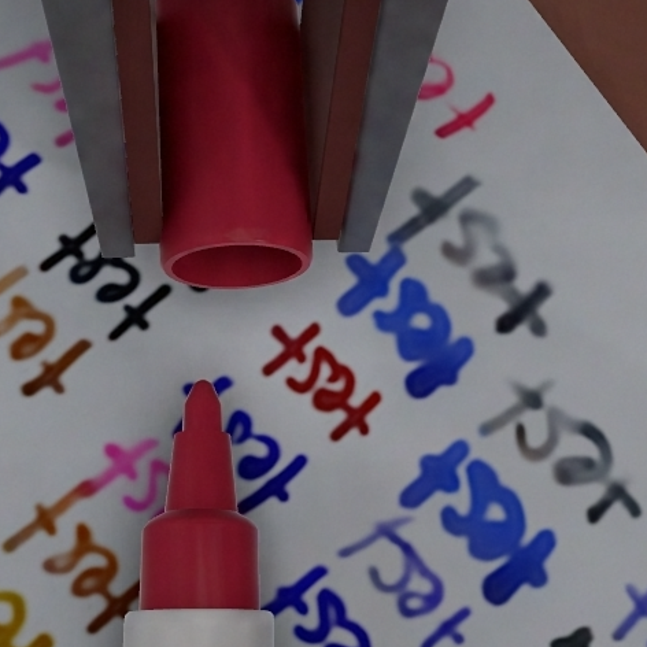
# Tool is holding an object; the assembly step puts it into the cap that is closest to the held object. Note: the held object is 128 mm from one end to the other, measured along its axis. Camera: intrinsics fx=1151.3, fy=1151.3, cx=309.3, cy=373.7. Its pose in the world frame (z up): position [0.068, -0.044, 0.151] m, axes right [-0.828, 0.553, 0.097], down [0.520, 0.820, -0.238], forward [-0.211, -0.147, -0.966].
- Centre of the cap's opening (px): (237, 267)
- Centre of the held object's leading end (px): (203, 377)
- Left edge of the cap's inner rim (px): (171, 269)
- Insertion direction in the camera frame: [-0.06, -0.97, 0.23]
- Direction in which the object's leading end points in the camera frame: [-0.01, -0.97, 0.24]
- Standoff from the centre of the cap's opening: 0.0087 m
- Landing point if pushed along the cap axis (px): (200, 306)

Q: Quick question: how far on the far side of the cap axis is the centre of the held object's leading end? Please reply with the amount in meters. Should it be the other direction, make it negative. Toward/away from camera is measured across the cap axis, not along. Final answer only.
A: 0.0141

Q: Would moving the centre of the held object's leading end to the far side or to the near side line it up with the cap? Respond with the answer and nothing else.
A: Near side

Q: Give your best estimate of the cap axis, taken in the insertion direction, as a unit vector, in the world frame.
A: [-0.50, -0.86, 0.01]

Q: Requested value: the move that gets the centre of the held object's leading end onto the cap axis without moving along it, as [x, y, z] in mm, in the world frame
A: [-3.3, 2.0, 14.2]

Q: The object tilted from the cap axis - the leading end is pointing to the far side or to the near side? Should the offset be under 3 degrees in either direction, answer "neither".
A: neither
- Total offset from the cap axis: 0.0147 m
